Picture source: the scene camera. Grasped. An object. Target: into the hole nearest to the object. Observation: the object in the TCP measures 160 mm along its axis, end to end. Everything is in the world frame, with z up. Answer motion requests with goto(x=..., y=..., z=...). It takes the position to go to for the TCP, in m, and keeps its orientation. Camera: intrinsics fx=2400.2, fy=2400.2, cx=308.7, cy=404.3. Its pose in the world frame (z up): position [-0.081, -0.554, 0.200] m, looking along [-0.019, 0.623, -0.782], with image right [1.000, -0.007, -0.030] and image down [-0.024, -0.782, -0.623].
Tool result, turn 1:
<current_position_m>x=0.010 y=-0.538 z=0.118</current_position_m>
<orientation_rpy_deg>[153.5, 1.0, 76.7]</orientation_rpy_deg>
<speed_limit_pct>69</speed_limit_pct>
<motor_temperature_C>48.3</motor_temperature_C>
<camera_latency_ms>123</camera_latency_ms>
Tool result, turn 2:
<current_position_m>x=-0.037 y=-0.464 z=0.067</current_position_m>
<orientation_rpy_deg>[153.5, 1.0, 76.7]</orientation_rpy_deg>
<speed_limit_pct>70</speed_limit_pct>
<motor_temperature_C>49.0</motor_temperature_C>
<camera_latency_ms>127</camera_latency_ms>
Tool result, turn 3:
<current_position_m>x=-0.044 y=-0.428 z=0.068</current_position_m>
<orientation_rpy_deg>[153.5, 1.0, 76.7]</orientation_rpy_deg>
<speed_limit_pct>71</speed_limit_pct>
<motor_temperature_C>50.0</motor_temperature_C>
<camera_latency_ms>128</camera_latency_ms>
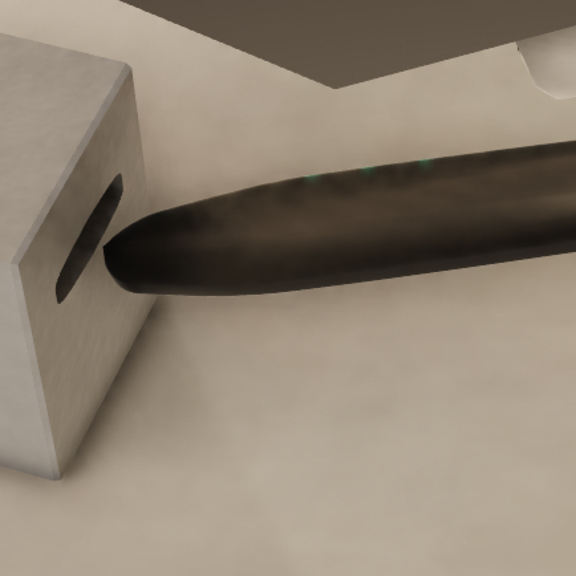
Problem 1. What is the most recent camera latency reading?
128 ms
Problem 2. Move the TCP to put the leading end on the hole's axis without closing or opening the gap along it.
goto(x=-0.044, y=-0.428, z=0.070)
